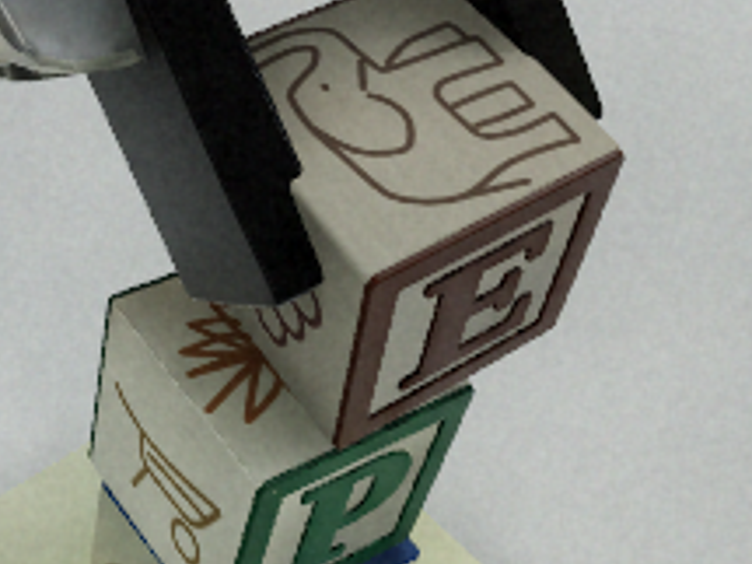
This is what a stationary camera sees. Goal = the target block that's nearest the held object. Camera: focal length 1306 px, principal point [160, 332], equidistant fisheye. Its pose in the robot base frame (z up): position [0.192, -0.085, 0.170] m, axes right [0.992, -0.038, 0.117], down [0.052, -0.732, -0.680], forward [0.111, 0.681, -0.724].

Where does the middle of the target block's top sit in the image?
[293, 340]
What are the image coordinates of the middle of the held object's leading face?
[370, 288]
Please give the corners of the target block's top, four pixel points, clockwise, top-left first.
[105, 294], [319, 217], [480, 386], [261, 492]
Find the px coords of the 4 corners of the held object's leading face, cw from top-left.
[183, 249], [398, 147], [555, 328], [334, 454]
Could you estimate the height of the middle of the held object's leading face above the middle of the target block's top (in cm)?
0.5 cm
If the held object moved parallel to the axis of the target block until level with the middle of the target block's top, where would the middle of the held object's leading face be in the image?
[360, 318]
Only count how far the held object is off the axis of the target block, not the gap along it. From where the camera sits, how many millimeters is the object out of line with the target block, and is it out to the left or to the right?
6 mm, to the right
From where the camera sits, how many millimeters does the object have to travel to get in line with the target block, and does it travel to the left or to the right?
6 mm, to the left
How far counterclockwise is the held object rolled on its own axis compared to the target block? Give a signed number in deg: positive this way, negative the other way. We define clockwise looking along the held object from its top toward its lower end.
-2
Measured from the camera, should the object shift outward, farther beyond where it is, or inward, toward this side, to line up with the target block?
Inward
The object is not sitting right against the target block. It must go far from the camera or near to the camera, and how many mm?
Near to the camera, by 6 mm.
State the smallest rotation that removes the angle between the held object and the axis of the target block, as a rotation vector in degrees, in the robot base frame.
[-10, 8, 0]
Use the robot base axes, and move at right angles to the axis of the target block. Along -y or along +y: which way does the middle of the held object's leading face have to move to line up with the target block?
-y
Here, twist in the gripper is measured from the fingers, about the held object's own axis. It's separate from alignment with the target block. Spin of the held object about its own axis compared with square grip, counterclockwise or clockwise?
clockwise
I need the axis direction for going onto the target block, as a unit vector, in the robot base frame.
[0.00, 0.00, -1.00]
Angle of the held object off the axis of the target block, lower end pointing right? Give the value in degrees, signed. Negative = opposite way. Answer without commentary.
4
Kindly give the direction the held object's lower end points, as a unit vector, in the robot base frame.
[0.13, 0.18, -0.98]
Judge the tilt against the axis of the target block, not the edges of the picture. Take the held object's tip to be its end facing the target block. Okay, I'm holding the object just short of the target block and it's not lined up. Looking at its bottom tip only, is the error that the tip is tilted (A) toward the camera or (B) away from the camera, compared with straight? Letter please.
B
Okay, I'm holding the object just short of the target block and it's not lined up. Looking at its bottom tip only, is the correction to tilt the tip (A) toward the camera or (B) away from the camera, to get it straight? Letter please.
A
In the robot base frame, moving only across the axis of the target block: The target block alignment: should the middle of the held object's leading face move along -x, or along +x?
-x
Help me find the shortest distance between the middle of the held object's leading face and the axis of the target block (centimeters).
0.9 cm
